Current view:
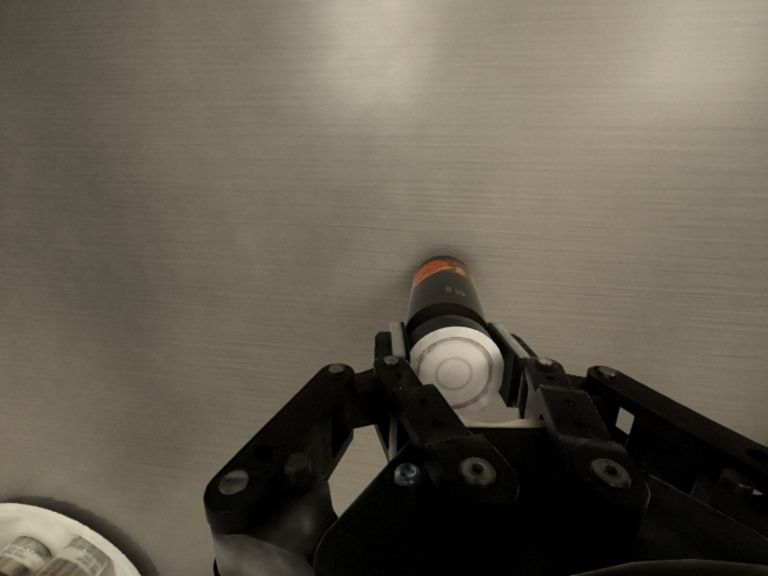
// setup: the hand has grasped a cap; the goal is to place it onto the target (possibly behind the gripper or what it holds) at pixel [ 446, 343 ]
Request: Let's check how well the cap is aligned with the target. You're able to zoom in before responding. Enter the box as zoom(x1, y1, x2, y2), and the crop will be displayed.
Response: zoom(370, 280, 520, 430)
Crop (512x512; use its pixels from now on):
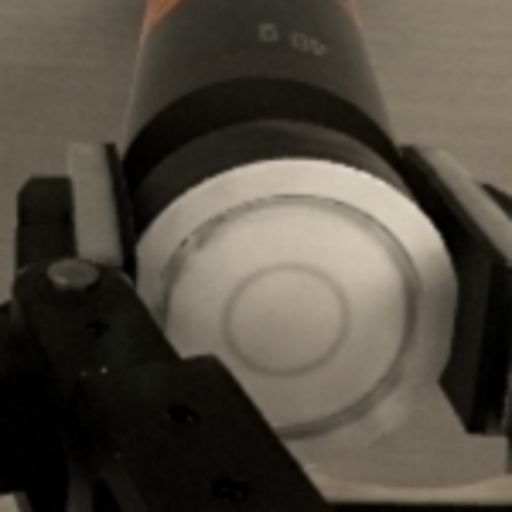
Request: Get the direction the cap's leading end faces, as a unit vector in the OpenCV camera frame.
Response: [-0.01, -0.28, 0.96]
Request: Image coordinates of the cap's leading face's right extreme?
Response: (426, 254)
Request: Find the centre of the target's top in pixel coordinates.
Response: (260, 216)
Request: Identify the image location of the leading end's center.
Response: (266, 269)
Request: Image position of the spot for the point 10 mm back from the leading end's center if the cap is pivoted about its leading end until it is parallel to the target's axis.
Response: (269, 313)
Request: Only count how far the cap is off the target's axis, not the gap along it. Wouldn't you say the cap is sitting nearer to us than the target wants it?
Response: No
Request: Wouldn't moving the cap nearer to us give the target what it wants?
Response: Yes
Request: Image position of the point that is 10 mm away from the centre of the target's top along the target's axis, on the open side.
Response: (262, 254)
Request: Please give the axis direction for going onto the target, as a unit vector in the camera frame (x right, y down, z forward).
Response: [0.14, -0.34, 0.93]
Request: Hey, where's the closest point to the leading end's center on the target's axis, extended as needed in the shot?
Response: (262, 254)
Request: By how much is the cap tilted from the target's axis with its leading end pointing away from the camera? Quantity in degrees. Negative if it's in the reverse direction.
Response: 3
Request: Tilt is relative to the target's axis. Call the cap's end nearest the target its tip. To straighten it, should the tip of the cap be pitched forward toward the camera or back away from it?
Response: The tip should be pitched forward toward the camera.
